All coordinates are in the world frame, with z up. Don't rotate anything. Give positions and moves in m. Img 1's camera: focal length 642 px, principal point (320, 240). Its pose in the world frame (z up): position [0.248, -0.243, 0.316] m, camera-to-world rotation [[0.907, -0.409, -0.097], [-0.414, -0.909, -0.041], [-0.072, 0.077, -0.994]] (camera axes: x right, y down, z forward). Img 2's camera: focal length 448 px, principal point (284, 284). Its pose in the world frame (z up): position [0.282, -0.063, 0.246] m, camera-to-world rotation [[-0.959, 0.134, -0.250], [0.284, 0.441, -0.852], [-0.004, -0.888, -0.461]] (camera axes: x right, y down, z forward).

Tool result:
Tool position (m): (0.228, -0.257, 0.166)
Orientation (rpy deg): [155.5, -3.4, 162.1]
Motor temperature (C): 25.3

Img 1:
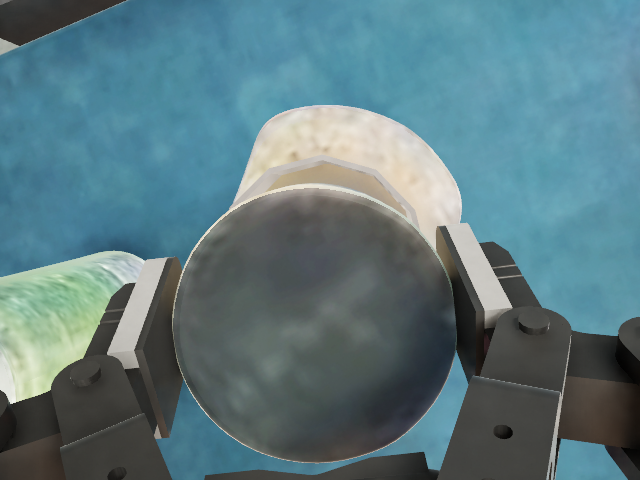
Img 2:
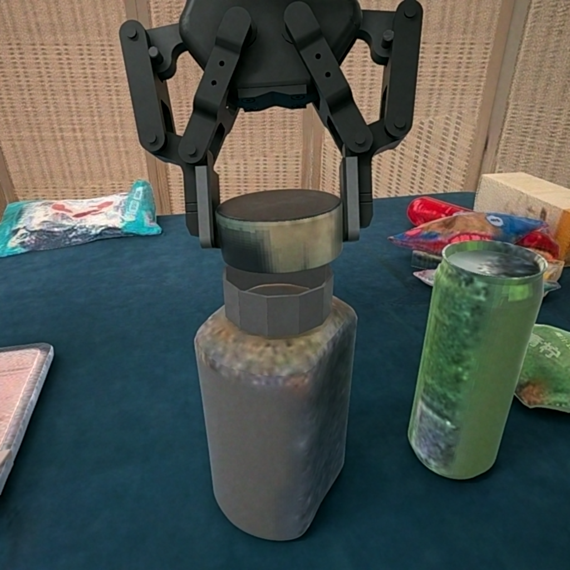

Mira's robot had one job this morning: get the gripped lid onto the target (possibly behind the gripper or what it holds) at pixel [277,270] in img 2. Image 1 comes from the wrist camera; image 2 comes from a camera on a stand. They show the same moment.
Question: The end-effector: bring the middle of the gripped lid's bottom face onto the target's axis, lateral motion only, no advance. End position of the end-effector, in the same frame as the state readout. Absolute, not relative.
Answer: (0.233, -0.248, 0.166)
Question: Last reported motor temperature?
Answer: 25.3 C
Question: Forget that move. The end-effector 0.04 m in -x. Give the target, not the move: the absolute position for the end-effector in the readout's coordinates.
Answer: (0.188, -0.257, 0.166)
